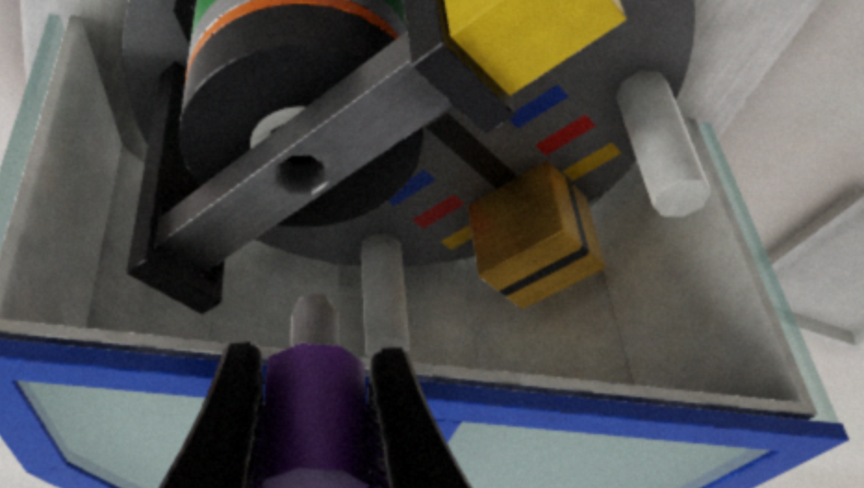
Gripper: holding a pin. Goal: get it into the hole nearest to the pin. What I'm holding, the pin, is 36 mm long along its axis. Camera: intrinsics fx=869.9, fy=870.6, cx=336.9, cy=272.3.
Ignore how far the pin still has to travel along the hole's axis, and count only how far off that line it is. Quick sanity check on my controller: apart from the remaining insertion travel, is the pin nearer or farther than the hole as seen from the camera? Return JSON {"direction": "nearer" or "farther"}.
{"direction": "nearer"}

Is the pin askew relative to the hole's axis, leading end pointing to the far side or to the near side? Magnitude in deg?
Near side, 1.0 deg
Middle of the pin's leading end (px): (314, 301)
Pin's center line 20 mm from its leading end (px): (314, 400)
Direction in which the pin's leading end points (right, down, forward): [-0.01, -0.79, 0.61]
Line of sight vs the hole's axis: 44.8 deg
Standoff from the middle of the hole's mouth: 34.2 mm
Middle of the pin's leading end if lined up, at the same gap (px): (300, 309)
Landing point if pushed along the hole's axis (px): (314, 167)
